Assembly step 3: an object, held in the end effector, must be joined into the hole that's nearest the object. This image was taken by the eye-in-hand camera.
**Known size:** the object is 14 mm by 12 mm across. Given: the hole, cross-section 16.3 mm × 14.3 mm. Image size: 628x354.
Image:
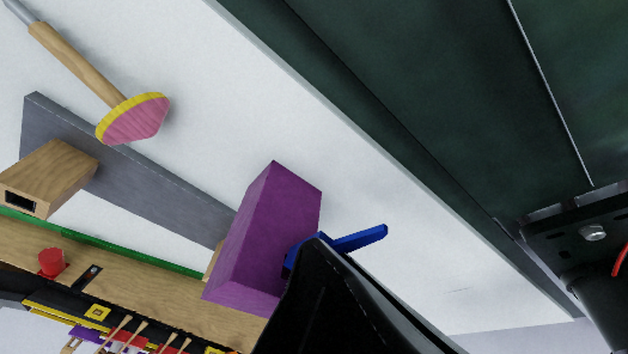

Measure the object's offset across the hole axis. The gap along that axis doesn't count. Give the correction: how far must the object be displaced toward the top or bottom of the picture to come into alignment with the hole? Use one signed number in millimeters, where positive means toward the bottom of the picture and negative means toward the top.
+3.6 mm

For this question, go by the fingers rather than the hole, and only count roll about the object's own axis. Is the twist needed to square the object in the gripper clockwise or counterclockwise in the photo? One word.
counterclockwise

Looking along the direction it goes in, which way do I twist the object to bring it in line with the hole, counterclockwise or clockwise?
Twist it 10° counterclockwise.

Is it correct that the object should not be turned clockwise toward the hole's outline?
Yes
